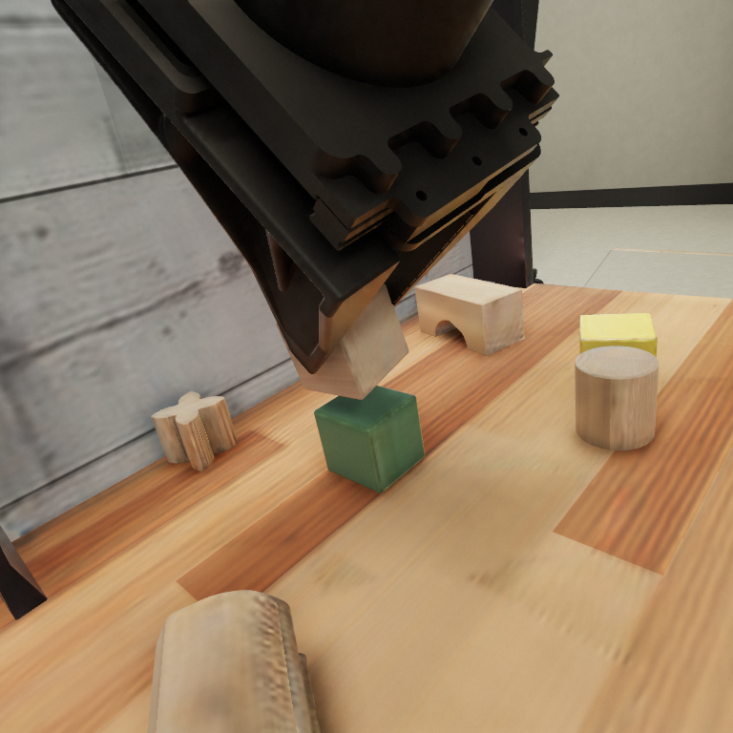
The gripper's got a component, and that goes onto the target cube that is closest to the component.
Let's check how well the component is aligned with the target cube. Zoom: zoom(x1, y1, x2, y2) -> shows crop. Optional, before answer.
zoom(270, 300, 450, 480)
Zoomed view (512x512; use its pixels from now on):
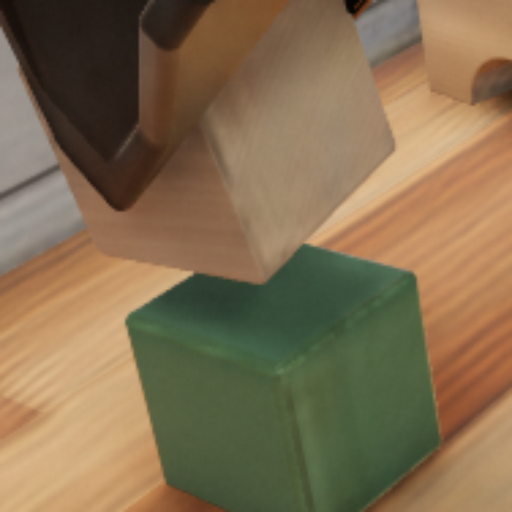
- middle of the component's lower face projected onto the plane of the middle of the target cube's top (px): (266, 291)
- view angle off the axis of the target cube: 62.1 deg
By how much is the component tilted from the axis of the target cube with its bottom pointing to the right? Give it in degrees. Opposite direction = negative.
8.3
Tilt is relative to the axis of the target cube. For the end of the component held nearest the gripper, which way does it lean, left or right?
left
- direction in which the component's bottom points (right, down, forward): [0.30, 0.82, 0.48]
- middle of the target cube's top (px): (268, 292)
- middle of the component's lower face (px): (249, 204)
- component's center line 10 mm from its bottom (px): (224, 140)
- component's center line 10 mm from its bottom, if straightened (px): (235, 135)
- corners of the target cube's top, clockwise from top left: (117, 315), (261, 226), (421, 268), (277, 371)
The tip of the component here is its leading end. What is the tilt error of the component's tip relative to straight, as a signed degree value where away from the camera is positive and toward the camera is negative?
+4.8°
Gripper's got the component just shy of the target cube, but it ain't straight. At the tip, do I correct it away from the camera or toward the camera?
Toward
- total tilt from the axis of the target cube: 9.6 deg
